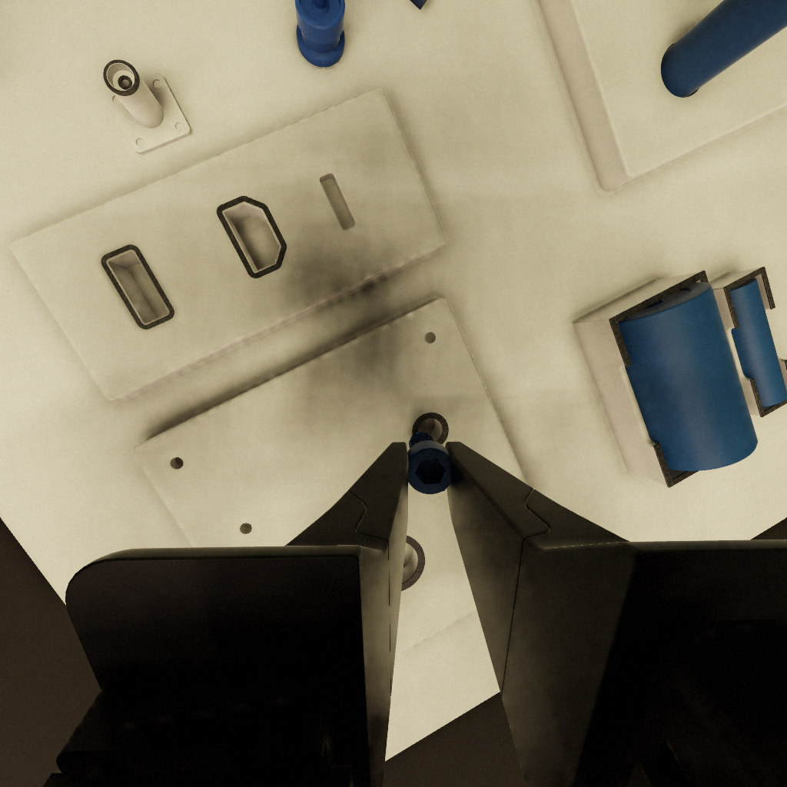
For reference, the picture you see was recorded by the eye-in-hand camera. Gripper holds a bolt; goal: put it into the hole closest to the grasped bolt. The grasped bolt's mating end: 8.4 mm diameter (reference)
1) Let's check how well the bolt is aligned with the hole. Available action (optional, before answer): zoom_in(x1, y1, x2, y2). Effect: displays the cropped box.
zoom_in(370, 390, 470, 490)
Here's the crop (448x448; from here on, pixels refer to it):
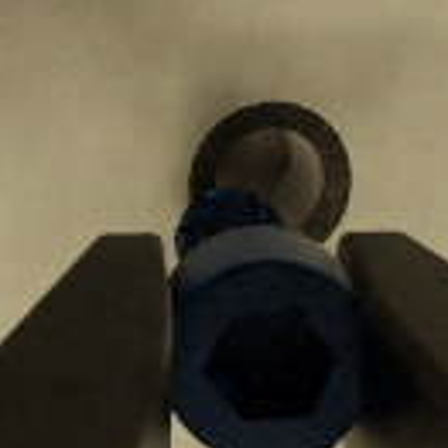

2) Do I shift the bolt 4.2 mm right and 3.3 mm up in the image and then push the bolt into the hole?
No. Tilt the bolt's tail end 9° right, pivoting on its leading end. Then make that move, and push it straight in.
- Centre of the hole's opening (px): (270, 184)
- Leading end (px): (229, 239)
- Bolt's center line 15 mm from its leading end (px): (246, 295)
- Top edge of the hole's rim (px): (271, 127)
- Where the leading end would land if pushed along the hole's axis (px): (217, 227)
